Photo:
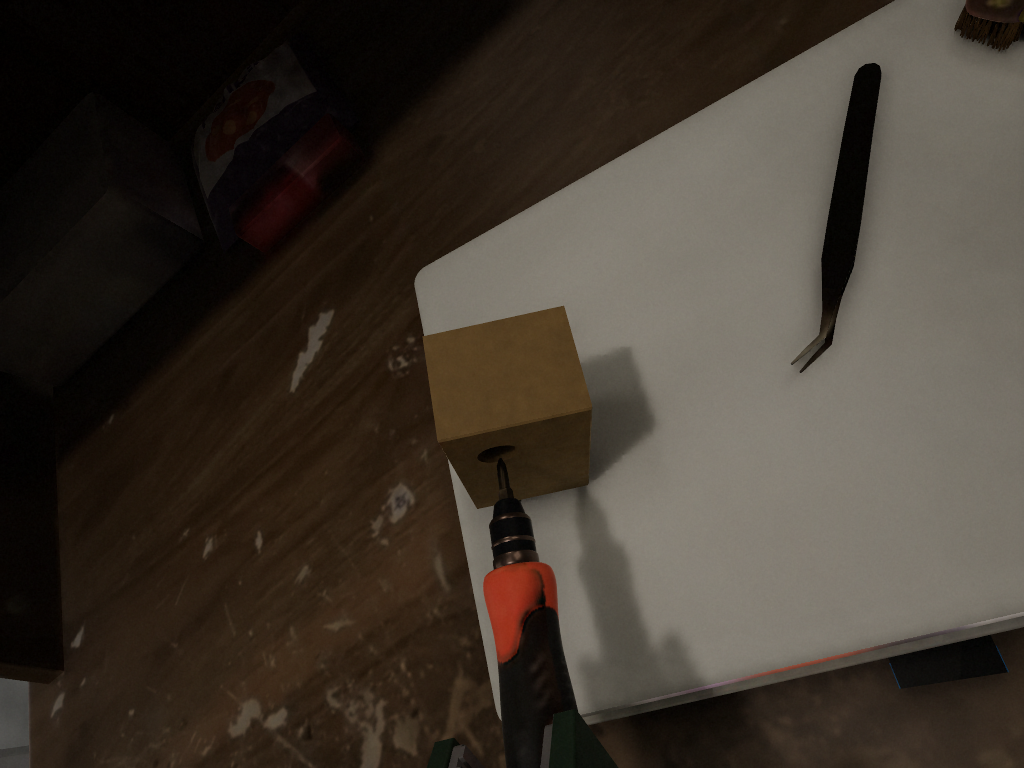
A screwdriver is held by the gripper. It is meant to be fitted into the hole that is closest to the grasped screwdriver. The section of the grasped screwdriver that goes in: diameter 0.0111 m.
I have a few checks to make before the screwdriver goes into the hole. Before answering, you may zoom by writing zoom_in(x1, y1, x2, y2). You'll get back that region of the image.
zoom_in(420, 420, 620, 620)
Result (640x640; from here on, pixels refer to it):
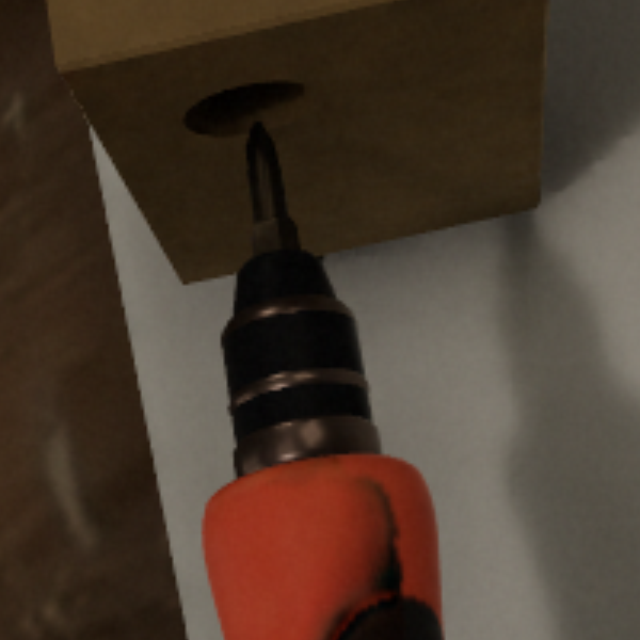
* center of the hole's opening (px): [251, 109]
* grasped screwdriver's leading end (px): [256, 123]
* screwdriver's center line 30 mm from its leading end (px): [310, 472]
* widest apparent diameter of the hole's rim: 137 px
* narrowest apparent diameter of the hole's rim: 49 px
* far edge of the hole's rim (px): [255, 133]
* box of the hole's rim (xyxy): [183, 81, 318, 136]
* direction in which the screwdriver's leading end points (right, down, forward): [-0.15, -0.84, 0.53]
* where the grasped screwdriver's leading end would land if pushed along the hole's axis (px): [253, 108]
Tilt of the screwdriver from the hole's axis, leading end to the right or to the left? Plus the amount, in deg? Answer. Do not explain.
right, 2 degrees
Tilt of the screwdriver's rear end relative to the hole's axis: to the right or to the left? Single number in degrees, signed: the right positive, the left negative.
-2
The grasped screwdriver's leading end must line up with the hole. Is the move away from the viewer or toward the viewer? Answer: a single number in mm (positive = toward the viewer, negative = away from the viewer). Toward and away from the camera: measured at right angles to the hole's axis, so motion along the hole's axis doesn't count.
-0.2
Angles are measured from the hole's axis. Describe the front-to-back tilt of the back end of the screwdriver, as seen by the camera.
Leaning toward the camera
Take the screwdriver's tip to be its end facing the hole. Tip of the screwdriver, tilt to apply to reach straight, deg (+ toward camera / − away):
5°
